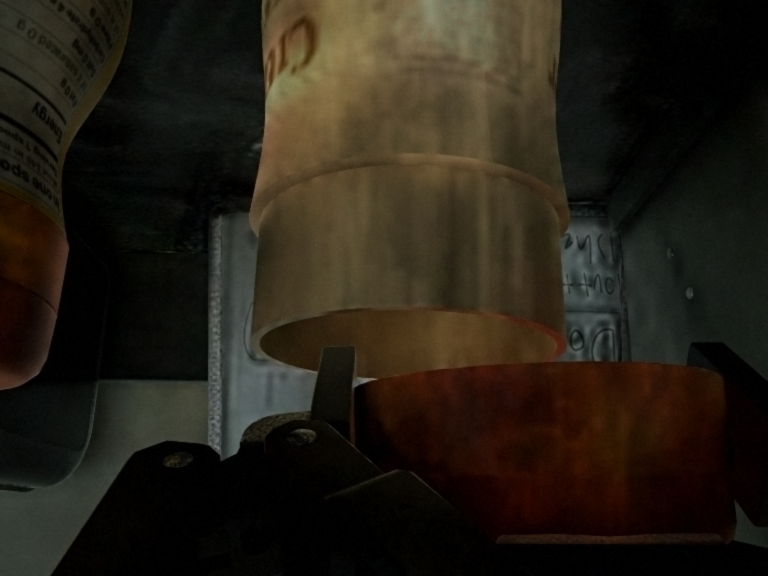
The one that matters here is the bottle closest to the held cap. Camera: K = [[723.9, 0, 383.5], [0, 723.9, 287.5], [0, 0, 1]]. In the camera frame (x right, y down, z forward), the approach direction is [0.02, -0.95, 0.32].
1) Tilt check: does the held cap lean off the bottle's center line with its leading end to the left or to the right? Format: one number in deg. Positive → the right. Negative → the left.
-1
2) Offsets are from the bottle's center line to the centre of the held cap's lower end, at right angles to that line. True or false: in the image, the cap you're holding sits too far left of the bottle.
False
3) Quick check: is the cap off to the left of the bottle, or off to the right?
It's off to the right.
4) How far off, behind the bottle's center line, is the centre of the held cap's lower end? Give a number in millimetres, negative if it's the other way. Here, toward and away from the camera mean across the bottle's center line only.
-2.5
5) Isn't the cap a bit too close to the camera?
Yes
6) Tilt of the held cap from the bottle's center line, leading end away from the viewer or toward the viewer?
toward
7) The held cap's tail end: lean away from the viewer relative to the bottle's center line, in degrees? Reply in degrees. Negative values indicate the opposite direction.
4
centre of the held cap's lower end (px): x=528, y=389
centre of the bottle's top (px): x=406, y=352
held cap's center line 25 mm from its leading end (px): x=535, y=512
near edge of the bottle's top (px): x=390, y=306
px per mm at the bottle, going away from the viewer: 1.1
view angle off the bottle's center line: 77°
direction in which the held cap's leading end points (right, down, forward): [-0.01, -0.97, 0.26]
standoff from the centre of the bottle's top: 8.9 mm
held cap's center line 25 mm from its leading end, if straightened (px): x=533, y=512
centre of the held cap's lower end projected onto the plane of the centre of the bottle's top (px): x=526, y=348
